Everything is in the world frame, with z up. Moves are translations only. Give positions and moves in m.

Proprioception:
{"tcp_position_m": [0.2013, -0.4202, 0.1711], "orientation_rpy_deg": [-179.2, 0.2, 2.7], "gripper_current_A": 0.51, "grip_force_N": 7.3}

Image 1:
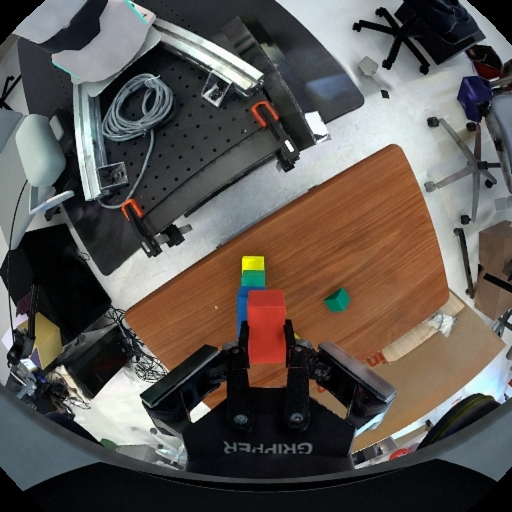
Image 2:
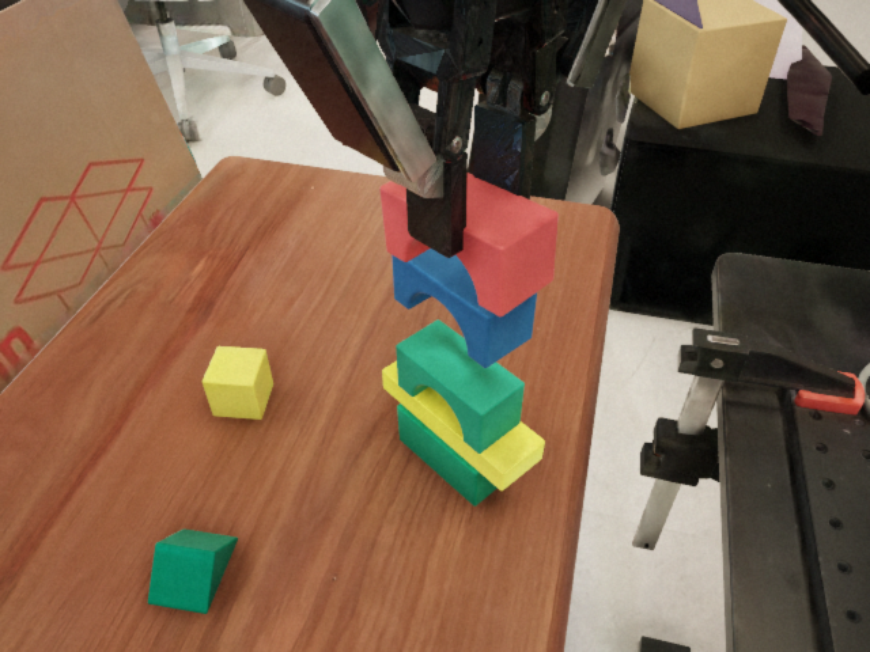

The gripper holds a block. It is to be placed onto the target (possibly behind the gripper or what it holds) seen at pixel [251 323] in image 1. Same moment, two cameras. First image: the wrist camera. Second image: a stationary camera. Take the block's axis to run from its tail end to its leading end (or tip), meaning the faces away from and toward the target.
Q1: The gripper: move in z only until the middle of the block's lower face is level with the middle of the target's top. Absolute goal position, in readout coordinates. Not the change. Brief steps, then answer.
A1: Now at [0.2013, -0.4202, 0.1711]
Move by [0.0000, 0.0000, -0.0177]
x: 0.2013 + 0.0000 = 0.2013
y: -0.4202 + 0.0000 = -0.4202
z: 0.1711 - 0.0177 = 0.1534
Answer: [0.2013, -0.4202, 0.1534]
